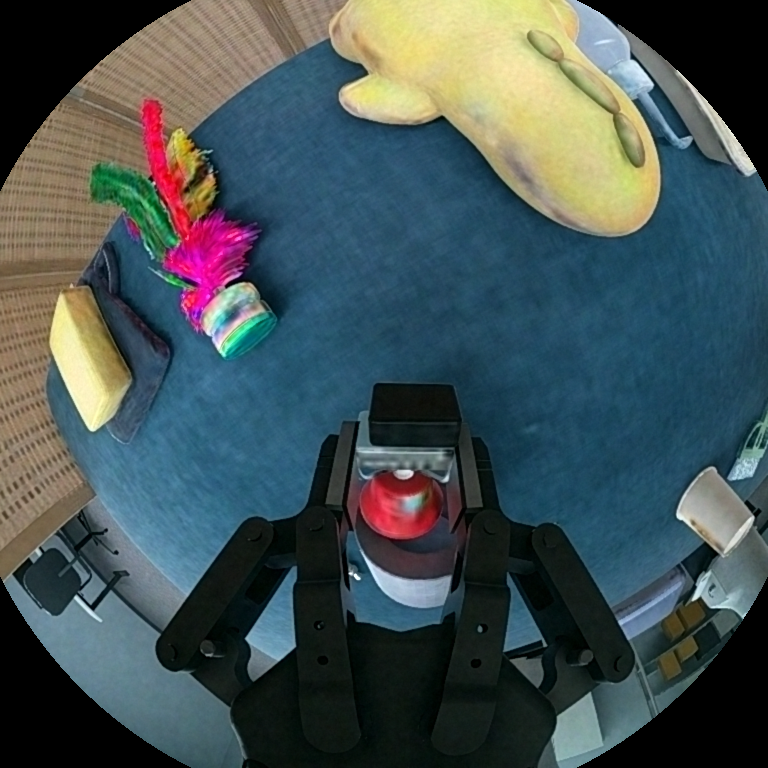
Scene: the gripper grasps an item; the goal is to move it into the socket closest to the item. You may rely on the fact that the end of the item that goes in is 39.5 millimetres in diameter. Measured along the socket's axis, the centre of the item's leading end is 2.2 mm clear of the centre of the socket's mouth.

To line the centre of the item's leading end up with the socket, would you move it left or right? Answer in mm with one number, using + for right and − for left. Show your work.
Leading end at (401, 505), socket at (423, 515)
Gap along the axis ≈ 2.2 mm
Pushed straight in, it lands at (401, 507)
Its miss has a component of 20.3 px left
Scale that way ≈ 2.07 px/mm
Offset = 20.3 / 2.07 = 9.8 mm
So: 9.8
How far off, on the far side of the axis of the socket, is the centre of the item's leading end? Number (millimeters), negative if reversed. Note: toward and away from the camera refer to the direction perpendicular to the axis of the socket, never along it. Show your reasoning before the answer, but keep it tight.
Leading end at (401, 505), socket at (423, 515)
Gap along the axis ≈ 2.2 mm
Pushed straight in, it lands at (401, 507)
Its miss has a component of 11.0 px away from the camera
Scale that way ≈ 1.69 px/mm
Offset = 11.0 / 1.69 = 6.5 mm
So: 6.5
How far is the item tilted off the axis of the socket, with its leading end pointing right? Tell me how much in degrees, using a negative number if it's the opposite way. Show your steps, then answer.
Leading end at (401, 505)
50 mm back along its center line: (405, 430)
If it were straight, that would be at (389, 430)
The difference has a component of 16.1 px right
At about 2.71 px/mm, that's 16.1 / 2.71 = 5.9 mm
Its tail end leans asin(5.9 / 50) = 7° that way, so its leading end points left
So: -7
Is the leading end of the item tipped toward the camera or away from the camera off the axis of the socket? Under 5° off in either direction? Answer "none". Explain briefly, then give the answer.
If it were straight, the item would be seen about 34° from end-on
It's seen about 33° from end-on
Its tail end leans 34 - 33 = 1° toward the camera, so its leading end points away from the camera
So: none
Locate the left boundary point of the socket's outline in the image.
(381, 520)
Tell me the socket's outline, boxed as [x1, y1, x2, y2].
[381, 483, 465, 553]
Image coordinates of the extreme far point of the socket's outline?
(418, 483)
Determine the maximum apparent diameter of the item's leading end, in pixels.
80 px
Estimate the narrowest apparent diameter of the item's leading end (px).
65 px
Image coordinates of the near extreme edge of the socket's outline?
(428, 553)
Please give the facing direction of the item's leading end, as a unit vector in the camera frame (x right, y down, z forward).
[0.01, 0.83, 0.55]
